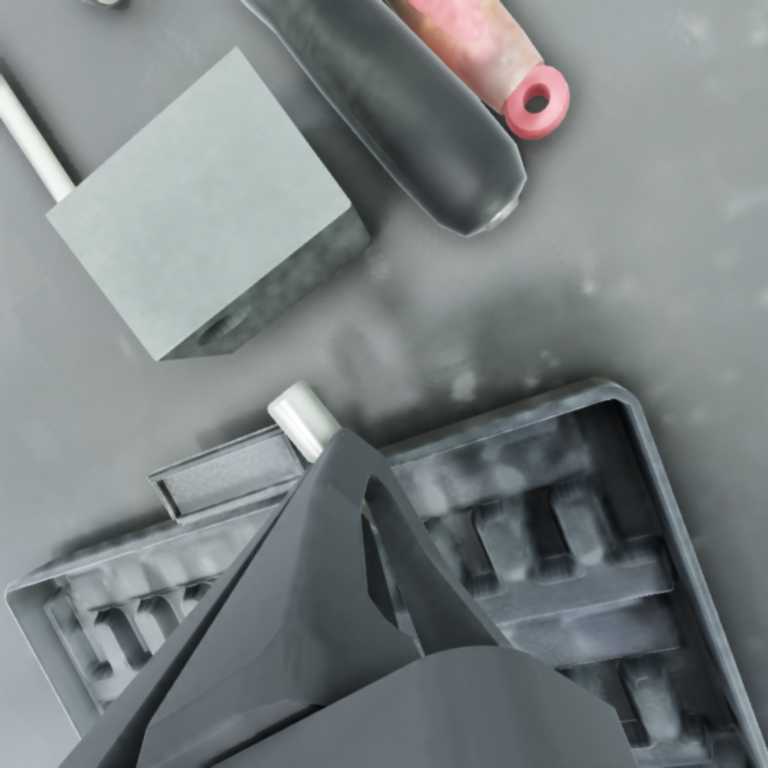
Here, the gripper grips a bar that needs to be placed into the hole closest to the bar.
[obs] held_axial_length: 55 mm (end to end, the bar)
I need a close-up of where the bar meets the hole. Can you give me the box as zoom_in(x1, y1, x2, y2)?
zoom_in(140, 260, 340, 460)
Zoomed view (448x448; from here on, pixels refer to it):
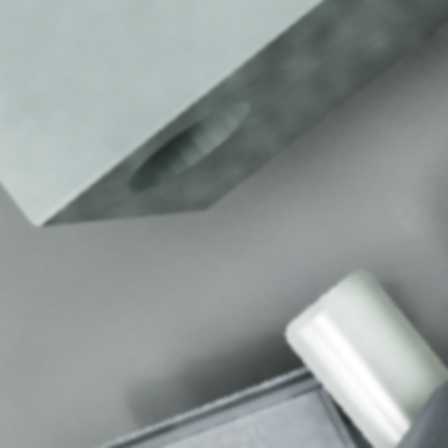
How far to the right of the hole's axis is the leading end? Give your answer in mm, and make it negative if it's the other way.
2
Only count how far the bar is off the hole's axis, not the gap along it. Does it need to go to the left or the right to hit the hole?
left
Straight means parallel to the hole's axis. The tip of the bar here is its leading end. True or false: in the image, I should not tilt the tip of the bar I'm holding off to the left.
True
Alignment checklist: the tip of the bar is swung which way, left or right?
left
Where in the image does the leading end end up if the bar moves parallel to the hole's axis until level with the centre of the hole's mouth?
(202, 138)
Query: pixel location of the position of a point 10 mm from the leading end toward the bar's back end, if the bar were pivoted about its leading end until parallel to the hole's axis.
(377, 374)
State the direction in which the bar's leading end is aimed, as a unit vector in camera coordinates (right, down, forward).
[-0.63, -0.77, -0.06]
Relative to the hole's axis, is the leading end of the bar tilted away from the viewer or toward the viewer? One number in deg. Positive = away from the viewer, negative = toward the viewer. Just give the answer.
-1.3
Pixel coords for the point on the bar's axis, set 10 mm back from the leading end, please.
(382, 370)
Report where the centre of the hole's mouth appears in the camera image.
(189, 147)
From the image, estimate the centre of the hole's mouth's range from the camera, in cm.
12.4 cm
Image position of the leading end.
(321, 298)
